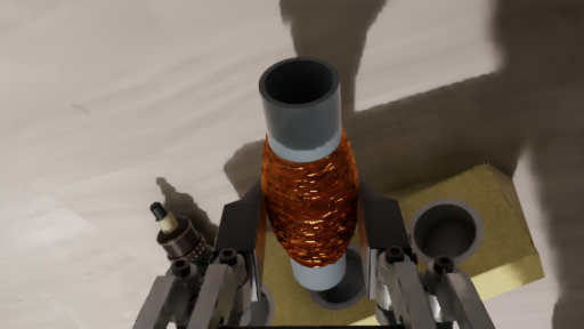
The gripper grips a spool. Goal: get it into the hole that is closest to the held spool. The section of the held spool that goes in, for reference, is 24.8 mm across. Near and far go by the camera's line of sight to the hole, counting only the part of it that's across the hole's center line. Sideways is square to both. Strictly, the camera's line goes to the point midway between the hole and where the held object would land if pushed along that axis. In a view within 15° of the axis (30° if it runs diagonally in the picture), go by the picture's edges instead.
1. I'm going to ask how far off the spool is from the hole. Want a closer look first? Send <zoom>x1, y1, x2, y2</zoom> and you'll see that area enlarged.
<zoom>180, 29, 480, 329</zoom>
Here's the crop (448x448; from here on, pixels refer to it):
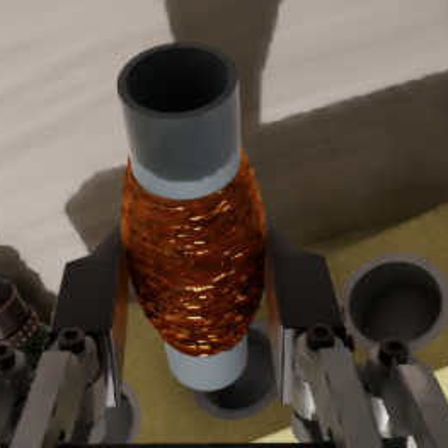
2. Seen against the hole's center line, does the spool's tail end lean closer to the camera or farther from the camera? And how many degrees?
10° closer
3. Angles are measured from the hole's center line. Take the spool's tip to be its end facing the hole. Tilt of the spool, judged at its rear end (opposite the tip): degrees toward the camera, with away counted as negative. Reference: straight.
10°
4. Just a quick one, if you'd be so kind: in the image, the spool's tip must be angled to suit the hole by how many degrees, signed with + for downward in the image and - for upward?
-20°
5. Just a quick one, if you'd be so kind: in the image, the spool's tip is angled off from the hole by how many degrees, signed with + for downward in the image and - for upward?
+20°
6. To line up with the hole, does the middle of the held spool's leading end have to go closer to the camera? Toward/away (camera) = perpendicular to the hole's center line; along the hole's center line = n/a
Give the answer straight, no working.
Yes
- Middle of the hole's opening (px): [237, 367]
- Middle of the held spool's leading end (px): [207, 354]
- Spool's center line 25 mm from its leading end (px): [202, 309]
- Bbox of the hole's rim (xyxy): [198, 327, 278, 409]
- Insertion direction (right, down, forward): [0.46, 0.53, 0.71]
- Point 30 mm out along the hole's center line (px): [195, 327]
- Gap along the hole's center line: 7 mm
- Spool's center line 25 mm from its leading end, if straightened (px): [170, 320]
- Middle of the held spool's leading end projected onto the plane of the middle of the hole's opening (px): [216, 363]
